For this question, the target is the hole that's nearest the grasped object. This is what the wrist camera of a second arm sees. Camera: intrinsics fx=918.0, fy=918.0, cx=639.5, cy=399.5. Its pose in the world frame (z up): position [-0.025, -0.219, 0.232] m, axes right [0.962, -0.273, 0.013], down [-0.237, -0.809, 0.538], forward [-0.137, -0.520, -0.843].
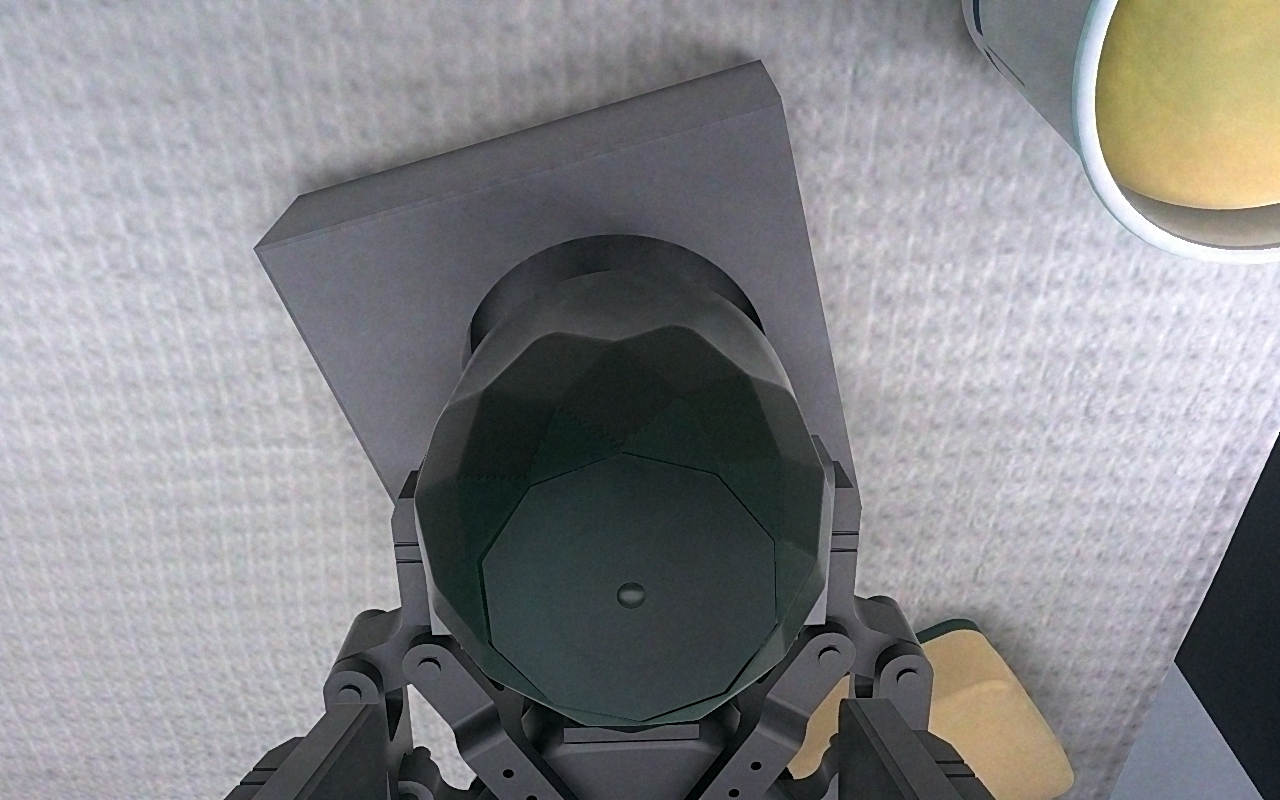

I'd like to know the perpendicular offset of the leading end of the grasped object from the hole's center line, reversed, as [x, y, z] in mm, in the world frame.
[-3.0, -2.4, 0.0]
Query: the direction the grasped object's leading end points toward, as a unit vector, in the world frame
[-0.08, -0.24, -0.97]
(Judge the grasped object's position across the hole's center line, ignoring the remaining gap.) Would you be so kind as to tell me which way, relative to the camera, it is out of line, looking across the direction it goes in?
Toward the camera
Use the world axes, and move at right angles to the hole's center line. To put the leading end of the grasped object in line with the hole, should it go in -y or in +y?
-y
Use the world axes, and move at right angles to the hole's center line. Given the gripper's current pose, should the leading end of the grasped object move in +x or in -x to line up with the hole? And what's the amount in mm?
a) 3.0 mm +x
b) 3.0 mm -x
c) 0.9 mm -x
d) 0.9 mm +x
b
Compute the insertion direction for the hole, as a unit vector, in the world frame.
[0.00, 0.00, -1.00]
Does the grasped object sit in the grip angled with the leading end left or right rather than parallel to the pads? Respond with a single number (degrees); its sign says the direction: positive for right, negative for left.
1
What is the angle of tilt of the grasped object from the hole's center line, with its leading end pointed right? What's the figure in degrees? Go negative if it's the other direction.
0
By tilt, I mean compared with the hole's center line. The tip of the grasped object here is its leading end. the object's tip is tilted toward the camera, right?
no
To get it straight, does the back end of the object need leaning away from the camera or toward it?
Away from the camera
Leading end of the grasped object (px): (625, 440)
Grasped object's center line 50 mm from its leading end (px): (627, 545)
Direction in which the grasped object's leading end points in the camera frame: [-0.02, -0.31, 0.95]
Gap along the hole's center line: 31.7 mm
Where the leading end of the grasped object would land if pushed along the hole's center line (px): (625, 367)
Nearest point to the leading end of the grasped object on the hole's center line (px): (615, 452)
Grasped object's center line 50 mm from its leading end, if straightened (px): (625, 605)
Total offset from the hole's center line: 3.8 mm
